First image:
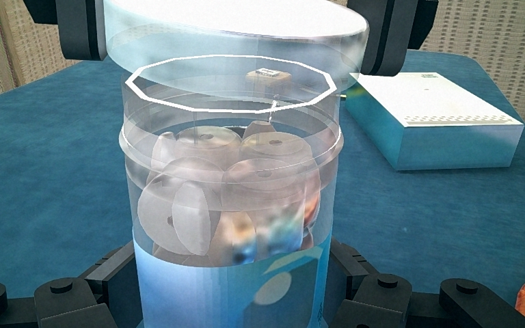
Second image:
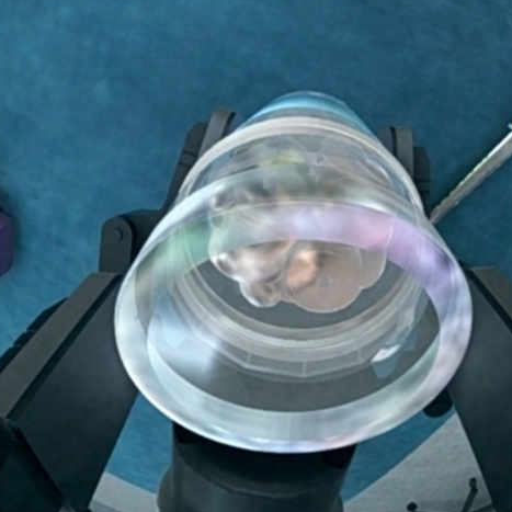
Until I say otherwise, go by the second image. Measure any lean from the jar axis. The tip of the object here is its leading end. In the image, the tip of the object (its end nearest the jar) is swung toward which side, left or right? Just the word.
left
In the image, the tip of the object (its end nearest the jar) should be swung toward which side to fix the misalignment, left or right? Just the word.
right
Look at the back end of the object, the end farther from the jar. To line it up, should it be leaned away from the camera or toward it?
Toward it
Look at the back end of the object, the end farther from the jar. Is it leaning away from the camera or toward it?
Away
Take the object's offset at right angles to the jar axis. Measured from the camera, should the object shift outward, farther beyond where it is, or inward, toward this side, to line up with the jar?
Inward
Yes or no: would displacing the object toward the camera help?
Yes
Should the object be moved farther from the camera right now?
No
